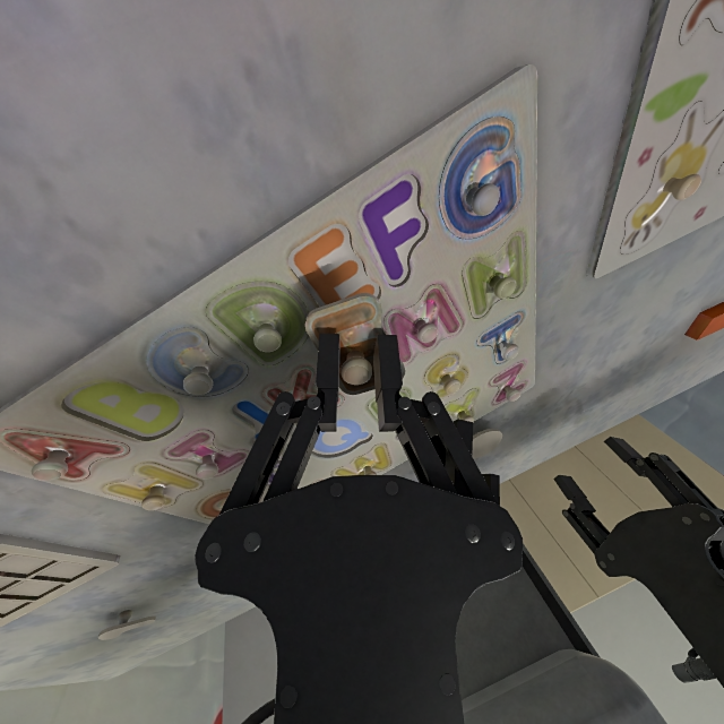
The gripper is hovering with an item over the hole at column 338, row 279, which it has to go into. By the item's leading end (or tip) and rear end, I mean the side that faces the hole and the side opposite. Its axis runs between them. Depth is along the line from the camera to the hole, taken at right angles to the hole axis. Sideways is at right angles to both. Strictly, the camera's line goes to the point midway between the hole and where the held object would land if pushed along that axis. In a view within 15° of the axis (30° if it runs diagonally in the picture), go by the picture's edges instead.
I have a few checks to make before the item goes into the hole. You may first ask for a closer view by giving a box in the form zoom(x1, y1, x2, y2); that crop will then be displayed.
zoom(240, 170, 480, 410)
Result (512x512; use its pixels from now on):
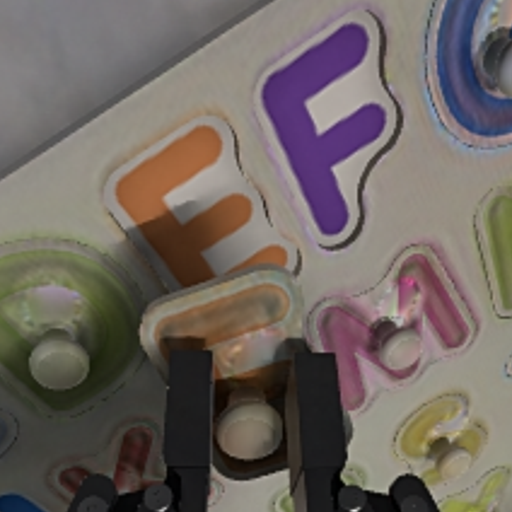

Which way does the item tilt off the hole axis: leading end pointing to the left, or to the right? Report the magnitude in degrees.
12° right

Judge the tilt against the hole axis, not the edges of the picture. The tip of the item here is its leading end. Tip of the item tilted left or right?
Right

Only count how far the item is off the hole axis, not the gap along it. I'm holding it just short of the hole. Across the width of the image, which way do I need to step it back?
To the right.

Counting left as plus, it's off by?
7.8 mm

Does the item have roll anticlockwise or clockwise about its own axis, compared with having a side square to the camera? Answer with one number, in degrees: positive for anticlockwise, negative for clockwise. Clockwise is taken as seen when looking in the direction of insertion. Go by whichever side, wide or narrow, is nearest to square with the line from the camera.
17

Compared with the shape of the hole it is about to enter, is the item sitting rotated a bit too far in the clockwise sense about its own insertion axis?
Yes

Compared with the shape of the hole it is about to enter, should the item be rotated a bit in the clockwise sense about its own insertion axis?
No

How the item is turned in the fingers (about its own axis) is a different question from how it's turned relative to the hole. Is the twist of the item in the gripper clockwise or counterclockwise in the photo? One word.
counterclockwise

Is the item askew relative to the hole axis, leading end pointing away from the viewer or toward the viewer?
away

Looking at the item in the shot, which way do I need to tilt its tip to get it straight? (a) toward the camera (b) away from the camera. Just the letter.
a

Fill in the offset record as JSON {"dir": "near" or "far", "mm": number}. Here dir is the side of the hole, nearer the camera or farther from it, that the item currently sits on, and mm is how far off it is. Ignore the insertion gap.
{"dir": "far", "mm": 13.0}
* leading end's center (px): (253,379)
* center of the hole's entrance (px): (211,234)
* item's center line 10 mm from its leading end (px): (256,410)
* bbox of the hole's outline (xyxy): [88, 96, 311, 340]
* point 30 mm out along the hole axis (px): (252,297)
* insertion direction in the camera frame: [-0.32, -0.61, 0.73]
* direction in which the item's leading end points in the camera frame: [-0.06, -0.60, 0.80]
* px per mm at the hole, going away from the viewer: 4.1
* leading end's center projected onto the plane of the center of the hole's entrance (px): (207,295)
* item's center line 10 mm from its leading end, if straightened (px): (269,410)
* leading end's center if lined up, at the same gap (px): (261,311)
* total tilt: 15°
